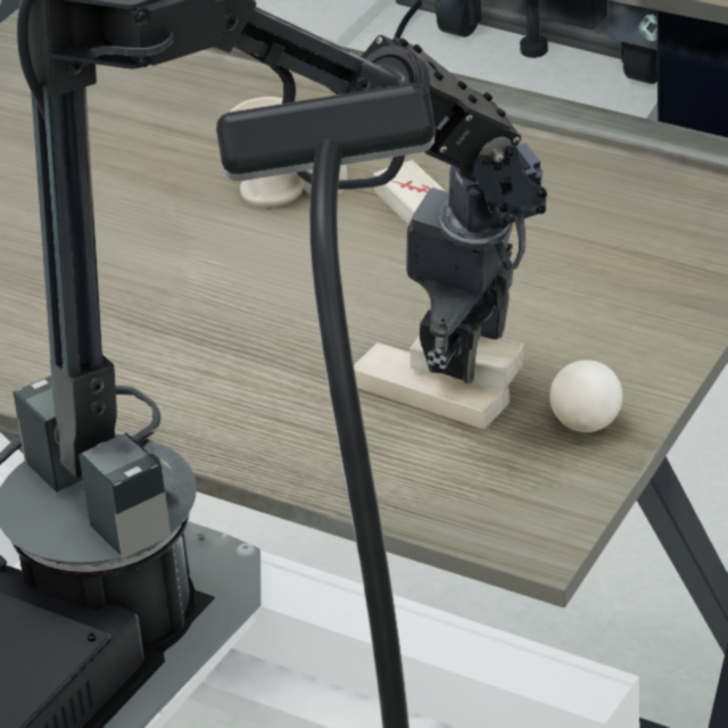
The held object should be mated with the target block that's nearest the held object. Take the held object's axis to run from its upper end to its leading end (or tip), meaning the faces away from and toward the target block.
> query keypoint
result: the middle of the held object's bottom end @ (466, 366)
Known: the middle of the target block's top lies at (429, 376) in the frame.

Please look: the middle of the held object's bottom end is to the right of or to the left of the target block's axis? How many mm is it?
right, 22.3 mm

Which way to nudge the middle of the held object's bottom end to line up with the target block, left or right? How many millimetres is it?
left, 22.3 mm

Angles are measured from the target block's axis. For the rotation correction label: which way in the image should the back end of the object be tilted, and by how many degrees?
Left, 2.4°

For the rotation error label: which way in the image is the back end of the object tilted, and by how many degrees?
Right, 2.4°

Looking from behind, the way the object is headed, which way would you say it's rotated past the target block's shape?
Counterclockwise.

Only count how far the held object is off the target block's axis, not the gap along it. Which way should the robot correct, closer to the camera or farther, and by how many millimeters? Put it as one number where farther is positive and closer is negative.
-4.6 mm

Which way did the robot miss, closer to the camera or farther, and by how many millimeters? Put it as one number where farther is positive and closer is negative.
+4.6 mm

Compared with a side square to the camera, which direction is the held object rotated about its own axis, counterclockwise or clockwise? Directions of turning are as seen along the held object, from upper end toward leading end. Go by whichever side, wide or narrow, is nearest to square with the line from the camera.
clockwise
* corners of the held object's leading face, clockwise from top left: (429, 340), (523, 363), (505, 391), (409, 368)
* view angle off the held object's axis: 53.1°
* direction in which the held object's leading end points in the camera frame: [0.03, 0.80, 0.60]
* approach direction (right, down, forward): [0.07, 0.80, 0.59]
